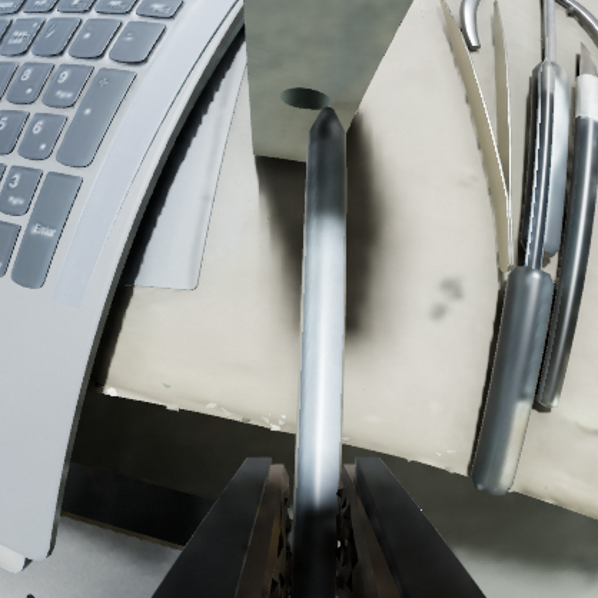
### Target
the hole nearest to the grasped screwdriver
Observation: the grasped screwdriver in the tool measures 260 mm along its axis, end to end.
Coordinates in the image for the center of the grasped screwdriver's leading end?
[327, 108]
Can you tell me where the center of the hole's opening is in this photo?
[305, 99]
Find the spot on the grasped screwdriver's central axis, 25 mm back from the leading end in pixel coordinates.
[325, 192]
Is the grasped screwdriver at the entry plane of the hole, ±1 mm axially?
Yes
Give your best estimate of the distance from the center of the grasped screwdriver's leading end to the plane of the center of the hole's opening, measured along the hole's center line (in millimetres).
0.9
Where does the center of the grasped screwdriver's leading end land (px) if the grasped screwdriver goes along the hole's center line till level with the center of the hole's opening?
[328, 105]
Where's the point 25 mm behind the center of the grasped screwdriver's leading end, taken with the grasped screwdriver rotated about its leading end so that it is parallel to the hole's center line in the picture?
[307, 207]
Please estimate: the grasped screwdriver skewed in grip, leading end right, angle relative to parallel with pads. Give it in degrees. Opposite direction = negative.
2
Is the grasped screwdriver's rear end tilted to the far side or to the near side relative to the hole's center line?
Near side
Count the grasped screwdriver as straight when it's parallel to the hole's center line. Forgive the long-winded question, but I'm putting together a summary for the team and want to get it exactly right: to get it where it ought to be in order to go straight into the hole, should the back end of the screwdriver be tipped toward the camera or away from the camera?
Away
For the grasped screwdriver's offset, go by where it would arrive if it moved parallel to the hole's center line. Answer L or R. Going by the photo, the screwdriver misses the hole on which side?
R
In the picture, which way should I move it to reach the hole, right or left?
left
